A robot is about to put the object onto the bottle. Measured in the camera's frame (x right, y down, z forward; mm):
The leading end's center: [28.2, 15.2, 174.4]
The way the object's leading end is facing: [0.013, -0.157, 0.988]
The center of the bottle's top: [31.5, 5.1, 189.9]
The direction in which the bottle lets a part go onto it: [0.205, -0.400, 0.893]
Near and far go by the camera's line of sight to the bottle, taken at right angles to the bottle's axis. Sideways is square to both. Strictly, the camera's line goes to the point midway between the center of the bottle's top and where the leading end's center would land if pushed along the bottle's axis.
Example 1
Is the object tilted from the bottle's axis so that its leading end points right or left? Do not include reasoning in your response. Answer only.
Left
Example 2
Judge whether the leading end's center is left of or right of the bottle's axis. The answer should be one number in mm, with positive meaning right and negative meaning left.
0.7
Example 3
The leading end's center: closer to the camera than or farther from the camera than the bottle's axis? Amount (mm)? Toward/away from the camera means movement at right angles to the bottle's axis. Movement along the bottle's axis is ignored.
Farther, 2.8 mm
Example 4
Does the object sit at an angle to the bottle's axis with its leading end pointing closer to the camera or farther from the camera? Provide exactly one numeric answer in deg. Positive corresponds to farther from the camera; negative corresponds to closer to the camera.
16
